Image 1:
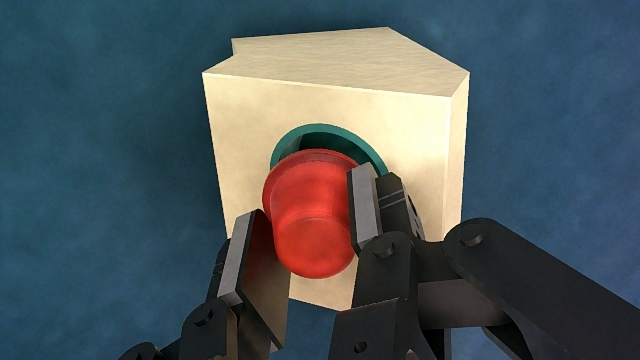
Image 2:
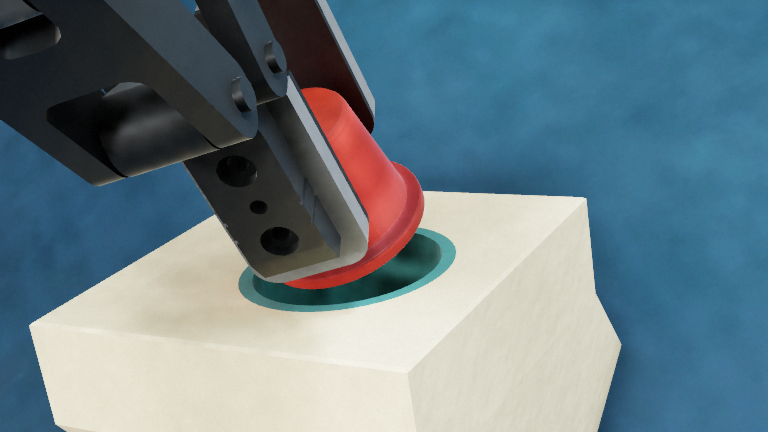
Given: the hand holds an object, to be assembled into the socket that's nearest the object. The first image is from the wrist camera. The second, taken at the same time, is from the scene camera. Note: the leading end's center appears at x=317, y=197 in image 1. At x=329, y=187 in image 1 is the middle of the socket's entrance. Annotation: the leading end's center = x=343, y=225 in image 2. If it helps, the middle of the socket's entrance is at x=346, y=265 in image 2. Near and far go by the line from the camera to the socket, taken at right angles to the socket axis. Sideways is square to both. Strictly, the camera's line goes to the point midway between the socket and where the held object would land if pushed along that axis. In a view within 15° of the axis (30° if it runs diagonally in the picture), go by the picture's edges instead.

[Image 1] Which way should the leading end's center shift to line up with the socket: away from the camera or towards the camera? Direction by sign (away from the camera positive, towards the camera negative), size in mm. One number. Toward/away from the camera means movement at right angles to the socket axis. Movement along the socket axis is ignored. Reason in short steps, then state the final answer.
Image 1: leading end at x=317, y=197, socket at x=329, y=187
Image 2: leading end at x=343, y=225, socket at x=346, y=265
Let g be the gap along the axis, d the offset away from image 1's camera, and s the offset to the right in image 1
s ≈ -0.5 mm
In image 1 it looks 4.8 mm out along the axis: 0.61 g + 0.79 d = 4.8
In image 2 it looks 7.6 mm out along the axis: 0.93 g + 0.35 d - 0.1 s = 7.6
Solving: g = 8.2 mm, d = -0.3 mm
Final answer: 0.3

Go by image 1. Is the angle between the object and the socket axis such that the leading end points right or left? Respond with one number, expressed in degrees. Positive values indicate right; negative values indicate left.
-19
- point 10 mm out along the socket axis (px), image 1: x=316, y=202
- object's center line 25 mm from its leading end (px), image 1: x=315, y=246
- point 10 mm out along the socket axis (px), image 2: x=338, y=217
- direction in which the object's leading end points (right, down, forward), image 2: [0.36, 0.71, 0.60]
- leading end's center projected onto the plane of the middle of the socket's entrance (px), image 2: x=349, y=264
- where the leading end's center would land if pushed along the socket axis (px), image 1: x=328, y=185

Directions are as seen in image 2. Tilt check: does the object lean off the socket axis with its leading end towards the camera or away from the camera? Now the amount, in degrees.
away, 19°
